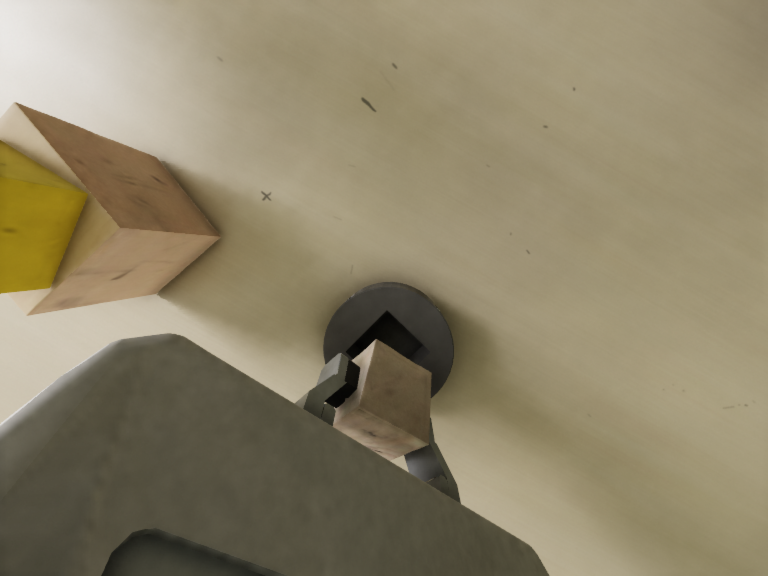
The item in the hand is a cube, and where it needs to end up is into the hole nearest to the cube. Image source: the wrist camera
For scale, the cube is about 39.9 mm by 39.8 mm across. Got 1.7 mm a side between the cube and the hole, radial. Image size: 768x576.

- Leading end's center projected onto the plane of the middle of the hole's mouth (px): [387, 352]
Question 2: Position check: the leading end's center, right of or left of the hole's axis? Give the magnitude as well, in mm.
Left, 0.3 mm
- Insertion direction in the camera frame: [0.06, -0.13, 0.99]
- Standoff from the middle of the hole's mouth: 29.6 mm
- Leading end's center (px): [384, 371]
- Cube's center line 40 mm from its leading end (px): [370, 439]
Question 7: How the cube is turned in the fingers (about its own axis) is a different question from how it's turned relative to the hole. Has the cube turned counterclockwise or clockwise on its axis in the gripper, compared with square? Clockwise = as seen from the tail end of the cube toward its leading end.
Counterclockwise
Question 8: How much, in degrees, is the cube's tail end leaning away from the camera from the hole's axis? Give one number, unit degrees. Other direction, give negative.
29
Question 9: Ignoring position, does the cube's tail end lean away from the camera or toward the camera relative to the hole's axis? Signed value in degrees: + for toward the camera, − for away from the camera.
-29
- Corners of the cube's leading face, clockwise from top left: [341, 369], [376, 338], [431, 372], [391, 398]
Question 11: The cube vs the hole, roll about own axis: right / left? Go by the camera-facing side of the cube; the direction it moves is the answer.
Left
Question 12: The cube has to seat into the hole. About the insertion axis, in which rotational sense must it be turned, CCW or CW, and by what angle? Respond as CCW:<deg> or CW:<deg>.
CW:5
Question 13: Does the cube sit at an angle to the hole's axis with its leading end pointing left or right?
Right
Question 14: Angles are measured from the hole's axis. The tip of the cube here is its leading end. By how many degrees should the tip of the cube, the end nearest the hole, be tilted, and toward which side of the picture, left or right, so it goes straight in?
4° to the left
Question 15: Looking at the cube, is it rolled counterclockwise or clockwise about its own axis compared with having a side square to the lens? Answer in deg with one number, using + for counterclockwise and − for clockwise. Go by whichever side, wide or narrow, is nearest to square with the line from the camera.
-28
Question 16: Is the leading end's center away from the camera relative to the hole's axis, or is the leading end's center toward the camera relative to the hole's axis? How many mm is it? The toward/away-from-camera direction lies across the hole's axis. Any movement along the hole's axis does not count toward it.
Away, 0.7 mm
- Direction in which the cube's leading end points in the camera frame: [0.17, -0.58, 0.80]
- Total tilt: 29°
